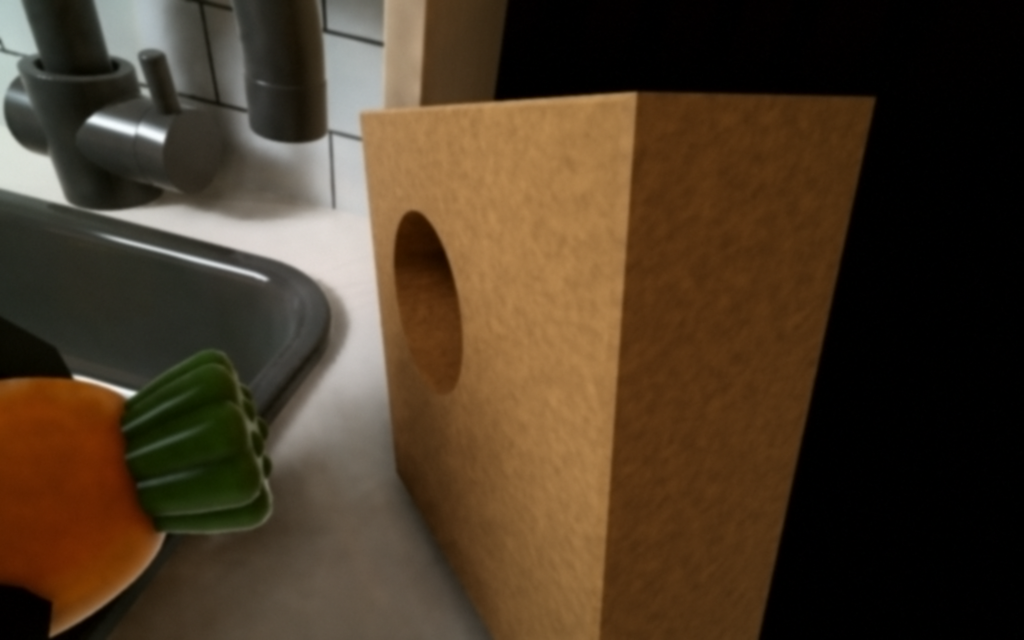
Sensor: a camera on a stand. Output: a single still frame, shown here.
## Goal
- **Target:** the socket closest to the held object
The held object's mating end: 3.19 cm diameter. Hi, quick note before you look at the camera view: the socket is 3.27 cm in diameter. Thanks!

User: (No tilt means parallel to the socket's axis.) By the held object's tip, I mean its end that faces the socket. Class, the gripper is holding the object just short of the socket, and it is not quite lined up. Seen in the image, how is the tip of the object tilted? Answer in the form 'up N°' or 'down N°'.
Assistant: up 4°
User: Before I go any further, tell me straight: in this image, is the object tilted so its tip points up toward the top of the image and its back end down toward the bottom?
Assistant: Yes
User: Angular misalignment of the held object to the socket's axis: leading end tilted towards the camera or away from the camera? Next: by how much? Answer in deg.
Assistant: towards, 2 deg
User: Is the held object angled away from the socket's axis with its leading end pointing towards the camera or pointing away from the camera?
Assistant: towards
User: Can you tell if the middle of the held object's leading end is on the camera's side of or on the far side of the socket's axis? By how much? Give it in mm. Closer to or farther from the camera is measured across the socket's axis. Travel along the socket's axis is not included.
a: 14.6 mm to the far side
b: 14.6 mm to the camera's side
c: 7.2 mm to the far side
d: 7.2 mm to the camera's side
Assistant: a
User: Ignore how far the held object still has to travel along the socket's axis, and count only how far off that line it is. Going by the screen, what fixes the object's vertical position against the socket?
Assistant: Bring it higher
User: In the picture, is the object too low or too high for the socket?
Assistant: It's too low in the picture.
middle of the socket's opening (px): [423, 304]
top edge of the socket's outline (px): [404, 214]
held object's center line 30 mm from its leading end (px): [57, 494]
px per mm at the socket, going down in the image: 5.7
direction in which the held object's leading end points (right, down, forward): [0.87, -0.26, 0.43]
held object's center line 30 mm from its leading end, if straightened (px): [51, 481]
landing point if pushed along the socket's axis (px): [418, 388]
